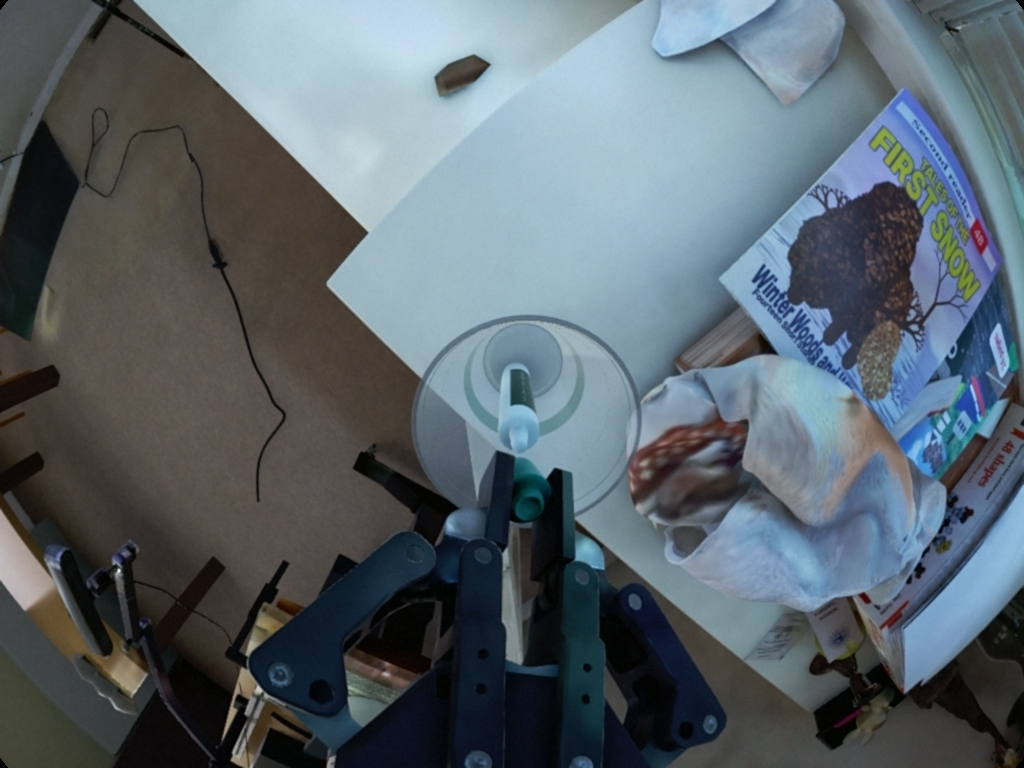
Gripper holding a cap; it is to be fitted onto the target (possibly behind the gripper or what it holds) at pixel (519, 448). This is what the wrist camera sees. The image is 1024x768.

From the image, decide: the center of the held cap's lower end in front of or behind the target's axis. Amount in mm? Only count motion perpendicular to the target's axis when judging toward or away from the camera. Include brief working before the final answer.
Leading end at [515, 478], target at [519, 448]
Gap along the axis ≈ 7.9 mm
Pushed straight on, it lands at [515, 468]
Its miss has a component of 19.7 px away from the viewer
Scale that way ≈ 2.18 px/mm
Offset = 19.7 / 2.18 = 9.0 mm
Answer: Behind, 9.0 mm
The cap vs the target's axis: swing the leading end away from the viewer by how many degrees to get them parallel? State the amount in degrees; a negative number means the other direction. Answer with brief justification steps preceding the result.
Leading end at [515, 478]
20 mm back along its center line: [525, 498]
If it were straight, that would be at [515, 505]
The difference has a component of 6.2 px toward the viewer
At about 2.36 px/mm, that's 6.2 / 2.36 = 2.6 mm
Its back end leans asin(2.6 / 20) = 7° that way, so its leading end points away from the viewer
Answer: -7
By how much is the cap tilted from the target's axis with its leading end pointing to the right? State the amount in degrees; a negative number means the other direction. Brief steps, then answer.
Leading end at [515, 478]
20 mm back along its center line: [525, 498]
If it were straight, that would be at [515, 505]
The difference has a component of 10.2 px to the right
At about 2.84 px/mm, that's 10.2 / 2.84 = 3.6 mm
Its back end leans asin(3.6 / 20) = 10° that way, so its leading end points to the left
Answer: -10
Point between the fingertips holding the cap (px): [524, 477]
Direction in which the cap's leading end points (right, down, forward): [-0.17, -0.16, 0.97]
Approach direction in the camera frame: [0.01, -0.30, 0.95]
